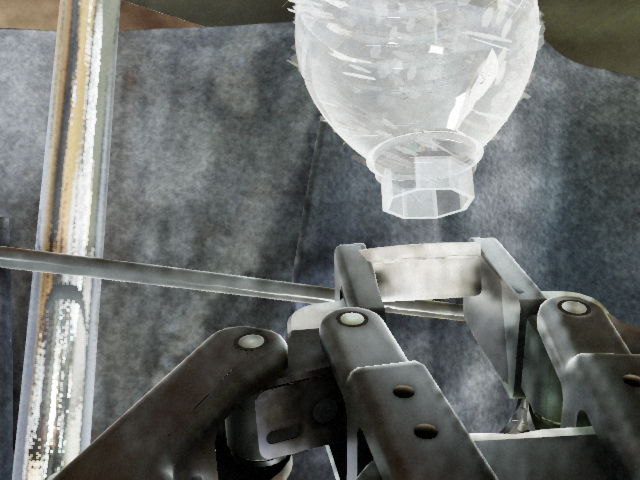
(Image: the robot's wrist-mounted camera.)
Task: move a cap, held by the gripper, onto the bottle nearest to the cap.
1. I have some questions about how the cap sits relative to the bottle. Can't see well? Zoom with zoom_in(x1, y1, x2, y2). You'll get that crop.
zoom_in(320, 130, 540, 350)
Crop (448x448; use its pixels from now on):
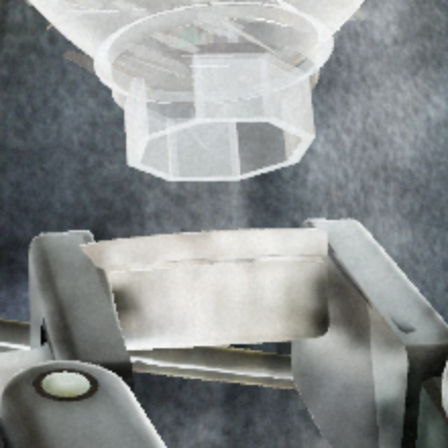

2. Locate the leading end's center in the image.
(199,239)

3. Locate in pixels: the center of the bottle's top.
(219,151)

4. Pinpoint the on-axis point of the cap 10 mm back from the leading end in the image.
(205,326)

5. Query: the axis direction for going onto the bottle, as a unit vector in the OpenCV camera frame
[-0.03, -0.95, 0.31]

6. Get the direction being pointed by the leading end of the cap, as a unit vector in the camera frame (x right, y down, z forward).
[-0.06, -1.00, 0.08]

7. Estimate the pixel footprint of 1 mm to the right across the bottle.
8.3

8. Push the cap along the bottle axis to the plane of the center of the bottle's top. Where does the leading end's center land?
(191,128)

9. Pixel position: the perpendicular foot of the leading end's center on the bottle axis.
(228,257)

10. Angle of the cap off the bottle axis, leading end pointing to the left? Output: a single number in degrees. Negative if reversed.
0

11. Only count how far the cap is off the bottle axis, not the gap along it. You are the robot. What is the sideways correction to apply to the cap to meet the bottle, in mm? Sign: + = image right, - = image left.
+3 mm

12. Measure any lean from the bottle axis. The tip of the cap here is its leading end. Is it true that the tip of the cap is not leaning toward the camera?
No

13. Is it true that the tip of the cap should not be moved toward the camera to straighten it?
Yes

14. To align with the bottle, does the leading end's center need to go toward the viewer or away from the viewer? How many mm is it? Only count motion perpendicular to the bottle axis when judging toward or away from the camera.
8 mm away

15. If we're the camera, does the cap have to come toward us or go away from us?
away from us

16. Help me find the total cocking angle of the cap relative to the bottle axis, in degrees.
14
